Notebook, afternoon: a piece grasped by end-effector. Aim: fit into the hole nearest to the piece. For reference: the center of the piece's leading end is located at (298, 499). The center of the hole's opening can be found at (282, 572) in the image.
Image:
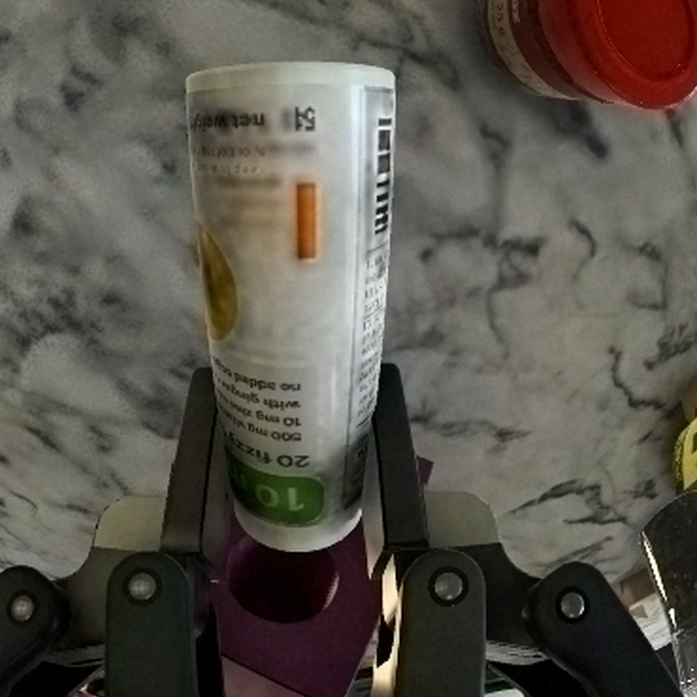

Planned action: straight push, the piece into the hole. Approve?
No. Tilt the piece's rear end 10° right, pivoting on its leading end. Then push it straight in.
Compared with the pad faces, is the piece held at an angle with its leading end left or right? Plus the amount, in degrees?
0°
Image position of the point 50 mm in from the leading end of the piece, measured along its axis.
(294, 283)
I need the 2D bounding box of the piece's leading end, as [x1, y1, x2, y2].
[234, 454, 363, 552]
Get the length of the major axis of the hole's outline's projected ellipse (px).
113 px
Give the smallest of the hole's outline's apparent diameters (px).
94 px
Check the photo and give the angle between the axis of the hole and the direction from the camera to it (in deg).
31°
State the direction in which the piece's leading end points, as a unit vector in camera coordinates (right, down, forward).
[0.02, 0.84, 0.54]
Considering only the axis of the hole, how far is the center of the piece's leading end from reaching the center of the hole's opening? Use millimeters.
32.1 mm
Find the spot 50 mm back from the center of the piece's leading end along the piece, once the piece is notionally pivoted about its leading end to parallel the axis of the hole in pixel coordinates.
(348, 288)
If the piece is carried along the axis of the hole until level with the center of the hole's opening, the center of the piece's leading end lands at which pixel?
(280, 572)
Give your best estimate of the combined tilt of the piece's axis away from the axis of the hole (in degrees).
10°
